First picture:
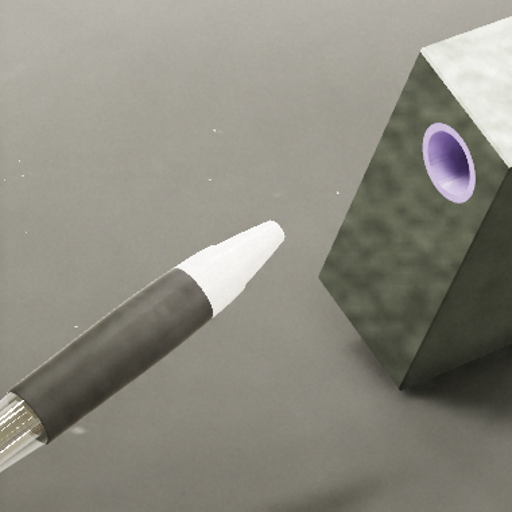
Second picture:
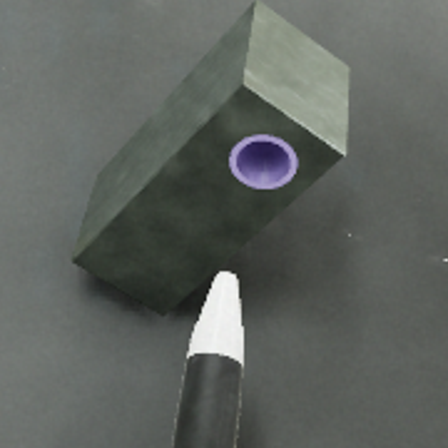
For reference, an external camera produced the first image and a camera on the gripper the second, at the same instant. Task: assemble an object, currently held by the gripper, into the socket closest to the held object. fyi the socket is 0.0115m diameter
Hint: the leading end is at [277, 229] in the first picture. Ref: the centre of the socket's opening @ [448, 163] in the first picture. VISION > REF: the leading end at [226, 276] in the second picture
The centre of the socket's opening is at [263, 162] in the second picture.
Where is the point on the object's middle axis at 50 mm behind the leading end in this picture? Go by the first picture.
[43, 406]
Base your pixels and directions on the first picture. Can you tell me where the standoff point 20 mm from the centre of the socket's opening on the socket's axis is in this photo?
[355, 198]
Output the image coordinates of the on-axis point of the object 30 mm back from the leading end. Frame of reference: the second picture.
[206, 422]
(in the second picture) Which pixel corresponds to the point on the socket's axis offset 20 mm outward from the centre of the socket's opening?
[255, 224]
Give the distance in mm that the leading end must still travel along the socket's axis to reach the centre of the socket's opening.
33.3 mm
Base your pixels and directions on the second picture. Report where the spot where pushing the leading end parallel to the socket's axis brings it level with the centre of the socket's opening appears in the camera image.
[242, 170]
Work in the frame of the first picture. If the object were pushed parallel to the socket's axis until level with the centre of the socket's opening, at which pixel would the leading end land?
[434, 169]
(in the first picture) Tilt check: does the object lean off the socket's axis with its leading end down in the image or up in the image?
Up
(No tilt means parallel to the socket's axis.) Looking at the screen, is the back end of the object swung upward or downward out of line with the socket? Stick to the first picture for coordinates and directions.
downward
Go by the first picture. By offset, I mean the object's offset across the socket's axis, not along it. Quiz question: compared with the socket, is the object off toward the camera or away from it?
Away from it
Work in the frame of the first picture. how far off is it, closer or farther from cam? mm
farther, 5.0 mm
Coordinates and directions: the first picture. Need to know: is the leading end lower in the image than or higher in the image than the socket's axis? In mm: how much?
Lower, 0.2 mm
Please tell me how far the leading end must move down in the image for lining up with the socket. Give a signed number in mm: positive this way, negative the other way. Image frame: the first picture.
-0.2
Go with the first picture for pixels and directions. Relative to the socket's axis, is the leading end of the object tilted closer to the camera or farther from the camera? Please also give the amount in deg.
Closer, 8.6 deg
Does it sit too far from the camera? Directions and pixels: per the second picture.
Yes.
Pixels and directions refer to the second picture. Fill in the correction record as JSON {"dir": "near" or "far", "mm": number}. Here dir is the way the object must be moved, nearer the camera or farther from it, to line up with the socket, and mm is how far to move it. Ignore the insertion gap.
{"dir": "near", "mm": 2.7}
